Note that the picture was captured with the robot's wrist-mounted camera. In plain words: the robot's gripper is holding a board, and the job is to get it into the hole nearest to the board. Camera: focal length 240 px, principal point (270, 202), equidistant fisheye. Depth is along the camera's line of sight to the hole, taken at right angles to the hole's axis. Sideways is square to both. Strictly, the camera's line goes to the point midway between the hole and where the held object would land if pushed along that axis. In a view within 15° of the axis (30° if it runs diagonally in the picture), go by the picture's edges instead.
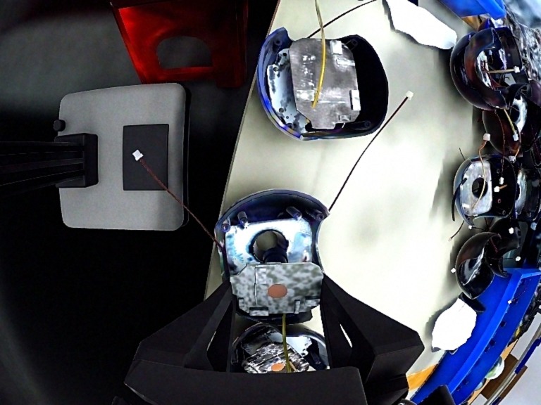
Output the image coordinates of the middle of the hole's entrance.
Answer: (270, 247)
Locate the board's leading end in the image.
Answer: (275, 256)
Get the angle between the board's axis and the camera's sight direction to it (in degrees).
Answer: 35.8
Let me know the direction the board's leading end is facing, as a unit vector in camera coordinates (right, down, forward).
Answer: [-0.02, -0.39, 0.92]
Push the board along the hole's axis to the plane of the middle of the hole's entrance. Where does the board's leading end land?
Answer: (273, 254)
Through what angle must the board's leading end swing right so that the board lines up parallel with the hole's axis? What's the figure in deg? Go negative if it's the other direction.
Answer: -14.0
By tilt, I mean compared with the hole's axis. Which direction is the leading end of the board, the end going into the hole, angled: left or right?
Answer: right
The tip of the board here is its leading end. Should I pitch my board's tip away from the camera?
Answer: Yes.
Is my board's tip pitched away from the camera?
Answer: No.
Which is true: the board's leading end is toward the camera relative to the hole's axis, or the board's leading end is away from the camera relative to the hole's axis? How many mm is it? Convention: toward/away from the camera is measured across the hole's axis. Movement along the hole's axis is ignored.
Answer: 6 mm away
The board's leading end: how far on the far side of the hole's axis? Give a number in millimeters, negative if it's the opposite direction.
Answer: 6
